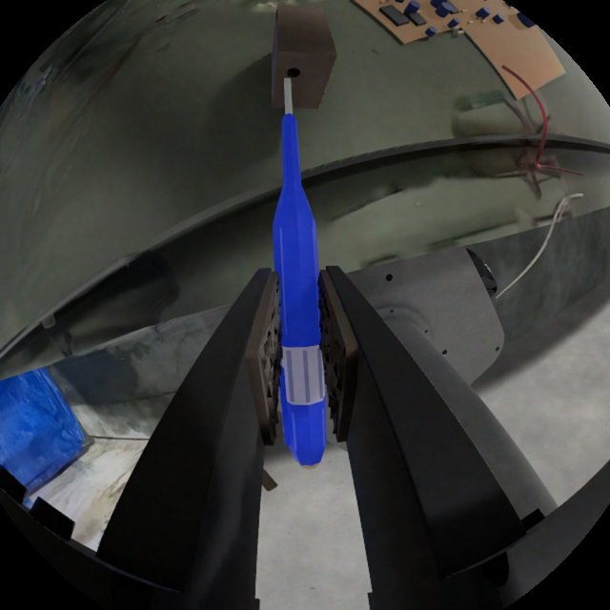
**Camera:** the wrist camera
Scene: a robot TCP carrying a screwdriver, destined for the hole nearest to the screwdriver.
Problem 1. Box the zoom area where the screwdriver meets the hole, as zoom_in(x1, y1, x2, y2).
zoom_in(220, 50, 320, 150)
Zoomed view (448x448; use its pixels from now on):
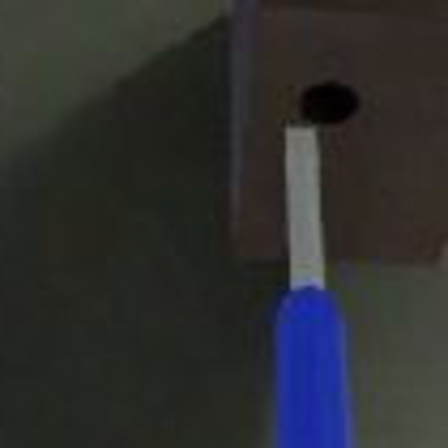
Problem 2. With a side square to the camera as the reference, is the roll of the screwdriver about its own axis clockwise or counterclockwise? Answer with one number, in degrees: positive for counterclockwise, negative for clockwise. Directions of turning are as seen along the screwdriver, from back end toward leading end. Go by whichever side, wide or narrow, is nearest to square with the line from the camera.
-8
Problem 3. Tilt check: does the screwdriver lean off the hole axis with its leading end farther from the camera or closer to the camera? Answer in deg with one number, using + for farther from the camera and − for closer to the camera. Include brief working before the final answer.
Leading end at (300, 127)
30 mm back along its center line: (309, 323)
If it were straight, that would be at (311, 325)
The difference has a component of 1.8 px closer to the camera
At about 6.75 px/mm, that's 1.8 / 6.75 = 0.3 mm
Its back end leans asin(0.3 / 30) = 1° that way, so its leading end points farther from the camera
So: +1
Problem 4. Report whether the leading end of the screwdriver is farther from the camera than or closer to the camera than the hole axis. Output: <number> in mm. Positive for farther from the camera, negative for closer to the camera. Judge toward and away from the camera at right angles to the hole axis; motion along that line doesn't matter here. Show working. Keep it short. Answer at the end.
Leading end at (300, 127), hole at (327, 104)
Gap along the axis ≈ 6.8 mm
Pushed straight in, it lands at (298, 92)
Its miss has a component of 13.8 px closer to the camera
Scale that way ≈ 6.52 px/mm
Offset = 13.8 / 6.52 = 2.1 mm
So: -2.1
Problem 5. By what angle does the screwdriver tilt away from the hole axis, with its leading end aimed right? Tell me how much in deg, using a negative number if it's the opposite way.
0
